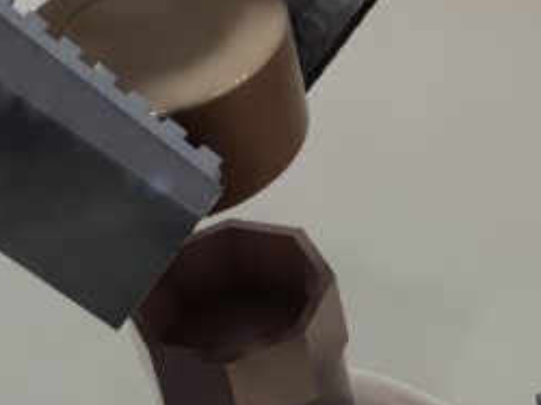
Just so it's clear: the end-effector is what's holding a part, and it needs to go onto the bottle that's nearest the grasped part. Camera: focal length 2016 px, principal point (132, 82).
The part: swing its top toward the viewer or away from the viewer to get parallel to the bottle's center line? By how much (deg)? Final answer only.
Toward, 1°
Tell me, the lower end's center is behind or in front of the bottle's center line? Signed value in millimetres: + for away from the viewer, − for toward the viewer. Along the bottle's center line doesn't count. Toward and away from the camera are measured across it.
1.7
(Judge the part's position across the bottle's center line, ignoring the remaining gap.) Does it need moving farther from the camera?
No.
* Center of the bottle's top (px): (227, 288)
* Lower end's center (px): (173, 141)
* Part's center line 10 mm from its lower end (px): (154, 65)
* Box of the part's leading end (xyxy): [39, 59, 310, 232]
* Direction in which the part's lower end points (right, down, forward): [0.21, 0.80, 0.56]
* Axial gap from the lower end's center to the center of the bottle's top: 20.1 mm
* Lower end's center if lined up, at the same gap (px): (190, 147)
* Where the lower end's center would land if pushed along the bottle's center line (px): (211, 282)
